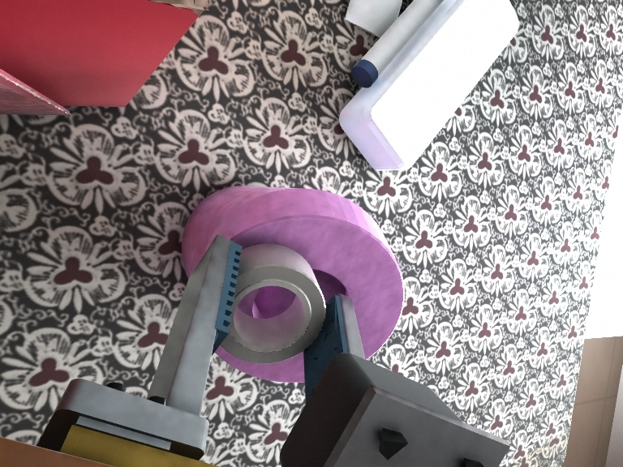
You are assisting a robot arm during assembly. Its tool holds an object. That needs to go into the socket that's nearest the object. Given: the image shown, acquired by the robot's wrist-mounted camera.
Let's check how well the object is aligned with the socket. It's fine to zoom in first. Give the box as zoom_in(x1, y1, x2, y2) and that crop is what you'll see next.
zoom_in(110, 100, 460, 450)
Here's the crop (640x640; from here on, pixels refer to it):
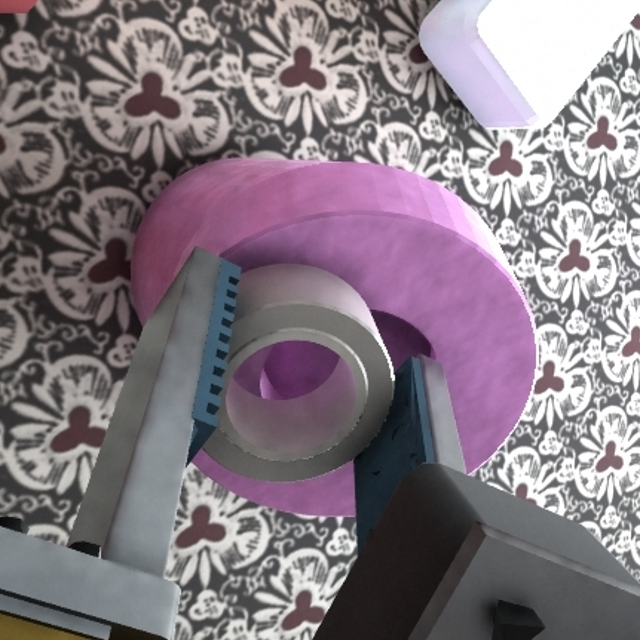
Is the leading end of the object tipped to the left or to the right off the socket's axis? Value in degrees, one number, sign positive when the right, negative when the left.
-5
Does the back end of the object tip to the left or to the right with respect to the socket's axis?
right
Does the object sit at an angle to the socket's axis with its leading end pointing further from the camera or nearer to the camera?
further
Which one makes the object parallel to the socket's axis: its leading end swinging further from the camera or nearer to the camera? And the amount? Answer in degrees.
nearer, 8°
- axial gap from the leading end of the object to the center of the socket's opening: 4.2 mm
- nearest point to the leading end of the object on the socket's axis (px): (352, 395)
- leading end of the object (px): (283, 349)
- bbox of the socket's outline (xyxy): [260, 308, 439, 450]
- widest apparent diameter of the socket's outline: 180 px
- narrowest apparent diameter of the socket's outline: 140 px
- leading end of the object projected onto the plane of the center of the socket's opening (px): (283, 338)
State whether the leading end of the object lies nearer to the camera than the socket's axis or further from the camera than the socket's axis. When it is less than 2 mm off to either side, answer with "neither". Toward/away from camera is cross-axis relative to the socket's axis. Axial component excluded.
nearer
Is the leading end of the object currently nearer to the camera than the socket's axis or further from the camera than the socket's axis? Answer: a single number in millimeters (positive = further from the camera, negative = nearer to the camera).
-13.7
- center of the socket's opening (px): (351, 383)
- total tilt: 9°
